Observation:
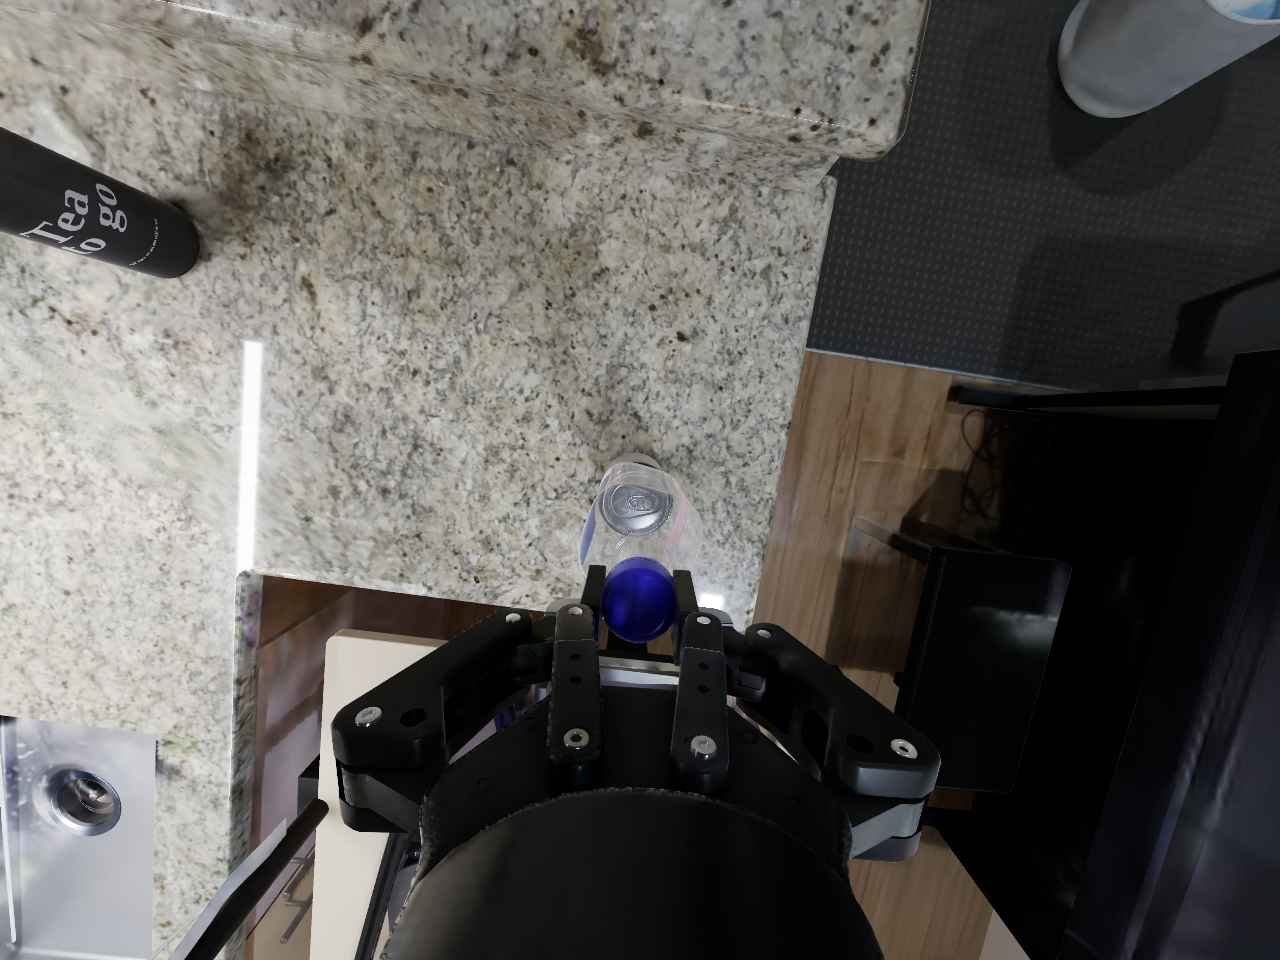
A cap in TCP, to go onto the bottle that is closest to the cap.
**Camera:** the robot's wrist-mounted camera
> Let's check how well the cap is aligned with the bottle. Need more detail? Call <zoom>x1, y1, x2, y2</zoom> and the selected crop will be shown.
<zoom>560, 540, 680, 660</zoom>
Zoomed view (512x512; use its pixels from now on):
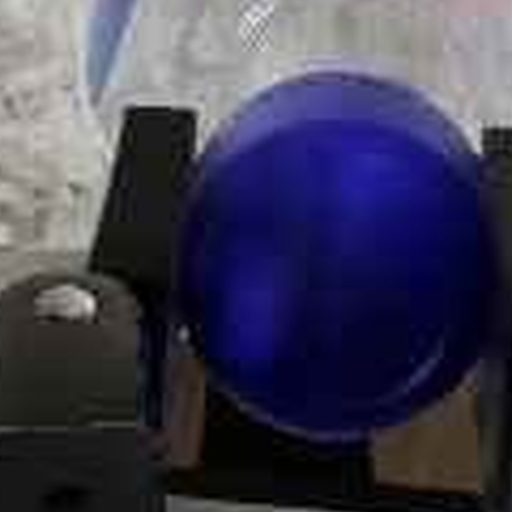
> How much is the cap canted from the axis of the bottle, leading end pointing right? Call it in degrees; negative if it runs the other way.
+1
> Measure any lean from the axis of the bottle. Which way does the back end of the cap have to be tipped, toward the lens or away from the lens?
Away from the lens
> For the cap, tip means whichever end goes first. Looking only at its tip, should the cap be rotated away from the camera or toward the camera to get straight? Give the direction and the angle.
Toward the camera, 4°
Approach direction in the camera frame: [-0.02, -0.14, 0.99]
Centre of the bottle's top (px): (362, 167)
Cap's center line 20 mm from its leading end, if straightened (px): (343, 307)
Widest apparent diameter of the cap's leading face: 309 px
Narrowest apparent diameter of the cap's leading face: 299 px
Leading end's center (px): (338, 221)
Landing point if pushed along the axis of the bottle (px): (336, 184)
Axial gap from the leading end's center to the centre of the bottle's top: 10 mm
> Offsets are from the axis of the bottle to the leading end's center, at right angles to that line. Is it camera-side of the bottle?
No.
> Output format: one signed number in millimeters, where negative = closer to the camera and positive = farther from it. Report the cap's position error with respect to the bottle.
2
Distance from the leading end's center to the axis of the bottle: 3 mm
